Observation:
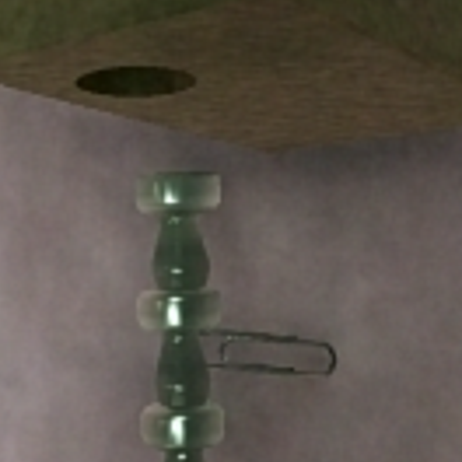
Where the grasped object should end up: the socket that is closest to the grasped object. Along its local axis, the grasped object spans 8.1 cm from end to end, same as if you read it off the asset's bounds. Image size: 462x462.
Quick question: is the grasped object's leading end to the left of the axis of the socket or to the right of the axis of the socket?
Right
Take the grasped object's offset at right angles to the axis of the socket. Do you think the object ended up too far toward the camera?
Yes
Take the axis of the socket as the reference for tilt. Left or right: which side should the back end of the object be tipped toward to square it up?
Left
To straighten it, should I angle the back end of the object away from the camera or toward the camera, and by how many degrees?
Toward the camera, 8.3 degrees
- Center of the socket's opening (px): (136, 82)
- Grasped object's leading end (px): (176, 173)
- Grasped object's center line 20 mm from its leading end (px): (182, 317)
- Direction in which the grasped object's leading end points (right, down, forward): [-0.04, -1.00, -0.04]
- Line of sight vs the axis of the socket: 75.8 degrees
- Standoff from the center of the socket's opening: 14 mm
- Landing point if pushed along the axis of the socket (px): (175, 75)
